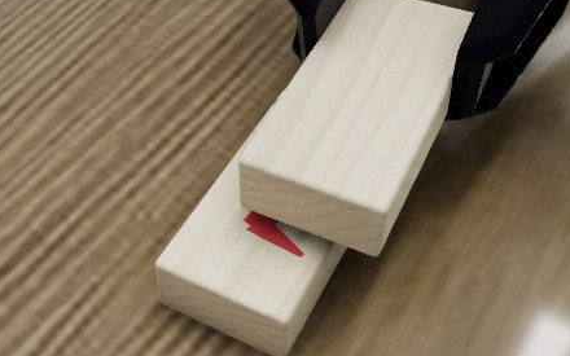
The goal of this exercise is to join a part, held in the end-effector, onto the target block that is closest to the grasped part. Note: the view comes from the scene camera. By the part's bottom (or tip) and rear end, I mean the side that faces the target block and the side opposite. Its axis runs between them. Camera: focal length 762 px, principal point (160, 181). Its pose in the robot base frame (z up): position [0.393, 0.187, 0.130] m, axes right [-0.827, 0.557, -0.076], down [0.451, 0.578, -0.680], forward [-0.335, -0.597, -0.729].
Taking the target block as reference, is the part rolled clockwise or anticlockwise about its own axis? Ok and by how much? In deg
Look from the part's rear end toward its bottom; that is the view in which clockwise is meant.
anticlockwise, 1 degree
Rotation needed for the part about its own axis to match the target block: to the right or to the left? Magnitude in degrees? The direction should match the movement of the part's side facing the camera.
left, 1 degree
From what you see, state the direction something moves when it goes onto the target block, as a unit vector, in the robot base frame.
[0.00, 0.00, -1.00]
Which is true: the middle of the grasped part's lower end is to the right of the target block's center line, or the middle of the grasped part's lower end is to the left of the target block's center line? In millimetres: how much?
right, 13.8 mm
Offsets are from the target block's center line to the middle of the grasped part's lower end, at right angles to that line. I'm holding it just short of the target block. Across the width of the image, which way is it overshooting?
To the right.
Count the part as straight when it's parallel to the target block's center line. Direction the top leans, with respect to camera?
Toward the camera.
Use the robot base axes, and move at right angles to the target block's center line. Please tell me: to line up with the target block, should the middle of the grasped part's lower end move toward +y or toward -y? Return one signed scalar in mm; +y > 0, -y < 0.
-0.9
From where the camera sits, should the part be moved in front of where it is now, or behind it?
in front
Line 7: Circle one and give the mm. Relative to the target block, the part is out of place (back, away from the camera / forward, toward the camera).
Back, away from the camera, 13.3 mm
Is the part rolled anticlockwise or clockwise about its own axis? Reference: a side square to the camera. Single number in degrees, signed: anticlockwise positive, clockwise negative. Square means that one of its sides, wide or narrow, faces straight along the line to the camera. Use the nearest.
-15
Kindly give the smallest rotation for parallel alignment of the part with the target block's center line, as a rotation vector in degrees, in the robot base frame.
[1, -2, 0]
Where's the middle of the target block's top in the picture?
(285, 186)
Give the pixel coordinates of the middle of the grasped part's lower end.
(361, 132)
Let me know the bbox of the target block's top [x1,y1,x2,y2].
[151, 83, 403, 323]
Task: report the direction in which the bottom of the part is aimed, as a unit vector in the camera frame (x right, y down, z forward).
[0.10, 0.65, 0.75]
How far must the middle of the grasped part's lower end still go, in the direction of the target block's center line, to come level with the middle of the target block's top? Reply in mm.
4.6 mm
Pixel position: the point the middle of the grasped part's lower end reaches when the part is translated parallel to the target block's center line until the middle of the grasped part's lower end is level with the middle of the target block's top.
(359, 148)
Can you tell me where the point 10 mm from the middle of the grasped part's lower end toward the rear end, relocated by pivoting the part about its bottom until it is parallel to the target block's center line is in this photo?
(367, 94)
